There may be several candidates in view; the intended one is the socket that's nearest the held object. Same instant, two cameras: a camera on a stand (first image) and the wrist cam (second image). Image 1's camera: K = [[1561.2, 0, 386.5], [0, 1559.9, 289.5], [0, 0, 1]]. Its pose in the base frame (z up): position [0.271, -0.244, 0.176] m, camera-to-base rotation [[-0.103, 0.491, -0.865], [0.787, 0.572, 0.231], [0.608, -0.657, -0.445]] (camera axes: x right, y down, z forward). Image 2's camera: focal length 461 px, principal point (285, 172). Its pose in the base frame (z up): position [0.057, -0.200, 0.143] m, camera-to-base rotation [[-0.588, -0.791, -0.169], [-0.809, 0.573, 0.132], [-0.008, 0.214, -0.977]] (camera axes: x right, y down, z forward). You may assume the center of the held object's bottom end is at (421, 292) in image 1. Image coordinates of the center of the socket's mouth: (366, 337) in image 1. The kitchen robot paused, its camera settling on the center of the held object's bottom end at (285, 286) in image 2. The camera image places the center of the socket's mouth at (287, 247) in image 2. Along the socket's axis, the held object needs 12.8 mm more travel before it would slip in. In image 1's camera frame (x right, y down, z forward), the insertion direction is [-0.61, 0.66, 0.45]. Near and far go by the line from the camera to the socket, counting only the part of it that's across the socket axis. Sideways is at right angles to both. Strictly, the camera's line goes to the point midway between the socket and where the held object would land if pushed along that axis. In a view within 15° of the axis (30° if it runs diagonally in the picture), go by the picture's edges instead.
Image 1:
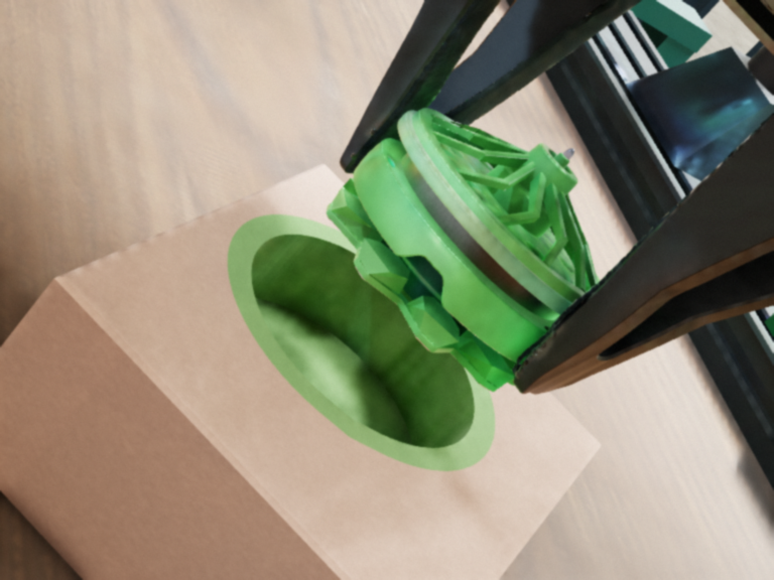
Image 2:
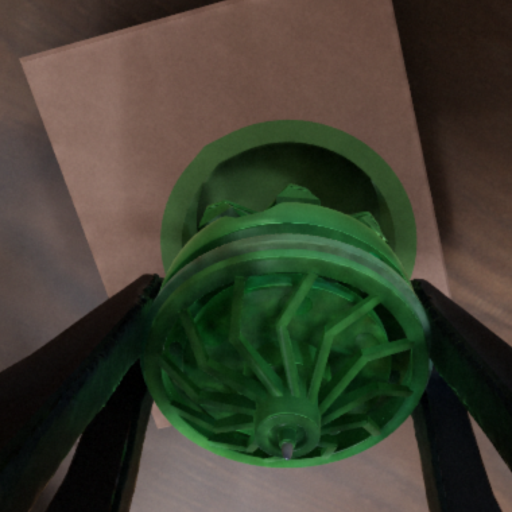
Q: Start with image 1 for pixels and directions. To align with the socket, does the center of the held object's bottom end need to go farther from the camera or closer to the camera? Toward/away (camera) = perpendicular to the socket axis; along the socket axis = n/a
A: closer
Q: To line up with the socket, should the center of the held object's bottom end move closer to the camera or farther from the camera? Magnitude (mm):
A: closer, 3.6 mm
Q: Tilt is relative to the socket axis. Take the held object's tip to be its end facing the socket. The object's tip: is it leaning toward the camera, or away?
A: toward
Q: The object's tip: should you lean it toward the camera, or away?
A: away
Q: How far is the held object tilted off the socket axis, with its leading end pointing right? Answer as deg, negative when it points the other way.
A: -3
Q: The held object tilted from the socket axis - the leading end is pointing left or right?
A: left
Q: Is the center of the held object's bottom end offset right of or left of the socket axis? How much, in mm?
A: right, 1.7 mm
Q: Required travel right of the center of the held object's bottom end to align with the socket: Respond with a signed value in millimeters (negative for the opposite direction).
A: -1.7
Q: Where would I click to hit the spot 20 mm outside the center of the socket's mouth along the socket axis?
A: (432, 266)
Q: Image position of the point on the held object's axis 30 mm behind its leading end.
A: (538, 182)
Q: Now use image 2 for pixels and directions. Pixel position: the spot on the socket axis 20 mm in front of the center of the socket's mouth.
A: (287, 284)
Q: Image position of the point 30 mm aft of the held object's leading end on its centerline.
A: (286, 405)
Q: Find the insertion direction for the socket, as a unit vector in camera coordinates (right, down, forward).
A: [0.01, -0.21, 0.98]
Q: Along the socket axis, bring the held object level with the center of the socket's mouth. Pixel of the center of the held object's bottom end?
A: (286, 262)
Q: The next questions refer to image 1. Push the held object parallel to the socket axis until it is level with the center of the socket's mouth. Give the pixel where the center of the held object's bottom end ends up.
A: (379, 337)
